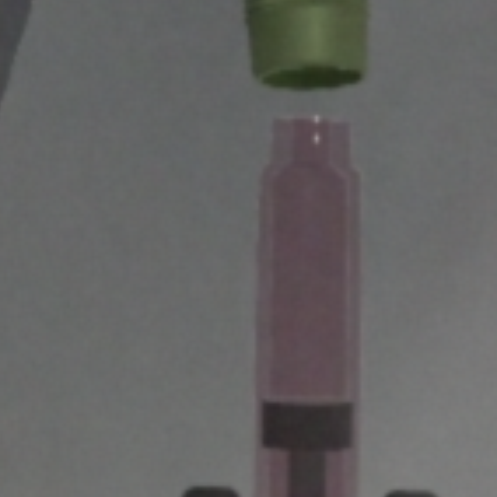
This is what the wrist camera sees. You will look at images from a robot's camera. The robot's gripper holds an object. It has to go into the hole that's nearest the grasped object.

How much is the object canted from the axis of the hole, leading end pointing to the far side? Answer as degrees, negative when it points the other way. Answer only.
-8.0
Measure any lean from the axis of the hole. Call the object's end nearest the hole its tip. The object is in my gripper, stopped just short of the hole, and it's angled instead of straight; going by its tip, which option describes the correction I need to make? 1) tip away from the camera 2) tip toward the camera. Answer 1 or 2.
1
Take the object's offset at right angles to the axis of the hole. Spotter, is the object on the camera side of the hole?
Yes
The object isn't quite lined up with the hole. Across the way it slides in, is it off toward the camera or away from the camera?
toward
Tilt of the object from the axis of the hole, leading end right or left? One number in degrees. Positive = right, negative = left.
4.2
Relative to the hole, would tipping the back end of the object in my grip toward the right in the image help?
Yes
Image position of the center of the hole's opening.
(311, 78)
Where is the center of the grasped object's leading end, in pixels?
(311, 118)
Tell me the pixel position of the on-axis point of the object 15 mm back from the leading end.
(309, 334)
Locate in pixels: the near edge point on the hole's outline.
(310, 67)
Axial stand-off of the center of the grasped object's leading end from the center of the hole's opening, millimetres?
3 mm
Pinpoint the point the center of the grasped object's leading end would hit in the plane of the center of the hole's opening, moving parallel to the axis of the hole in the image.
(308, 69)
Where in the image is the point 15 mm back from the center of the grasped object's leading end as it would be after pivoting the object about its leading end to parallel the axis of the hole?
(324, 333)
